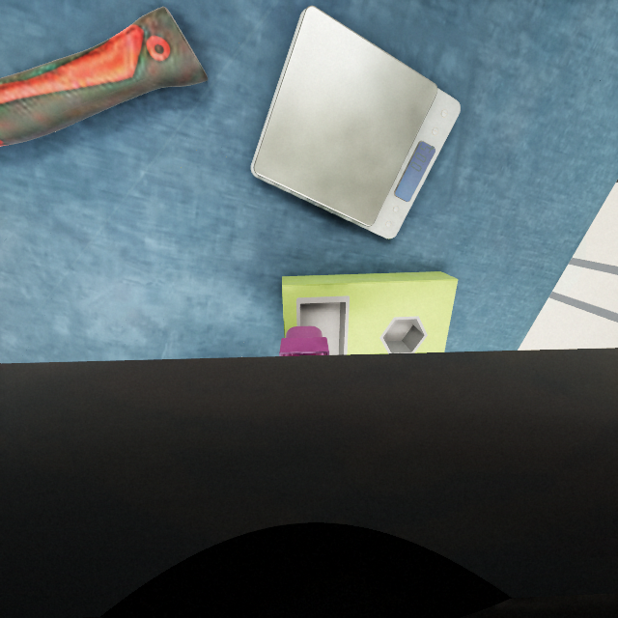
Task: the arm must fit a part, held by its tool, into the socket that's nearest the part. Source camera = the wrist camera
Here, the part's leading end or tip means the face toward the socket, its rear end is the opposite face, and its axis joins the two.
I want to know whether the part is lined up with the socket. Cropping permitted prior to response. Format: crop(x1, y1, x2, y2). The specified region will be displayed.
crop(230, 270, 370, 410)
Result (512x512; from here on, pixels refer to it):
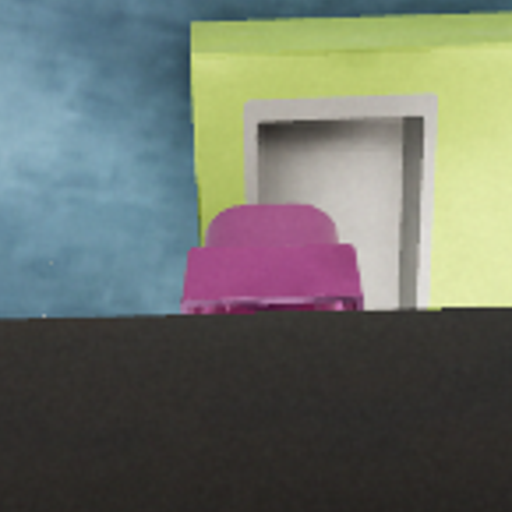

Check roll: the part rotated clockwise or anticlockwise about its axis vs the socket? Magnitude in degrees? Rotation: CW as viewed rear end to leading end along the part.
0°

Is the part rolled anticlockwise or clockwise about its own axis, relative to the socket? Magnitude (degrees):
0°

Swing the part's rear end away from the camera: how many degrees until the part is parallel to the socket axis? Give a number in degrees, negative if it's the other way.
-2

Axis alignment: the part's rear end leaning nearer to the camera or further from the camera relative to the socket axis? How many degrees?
2° further
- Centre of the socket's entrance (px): (339, 256)
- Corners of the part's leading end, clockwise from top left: (202, 204), (338, 201), (337, 433), (215, 436)
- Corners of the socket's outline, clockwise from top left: (256, 122), (425, 115), (414, 377), (262, 386)
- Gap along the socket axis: 18 mm
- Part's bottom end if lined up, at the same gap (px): (351, 296)
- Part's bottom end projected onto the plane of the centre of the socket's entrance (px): (267, 284)
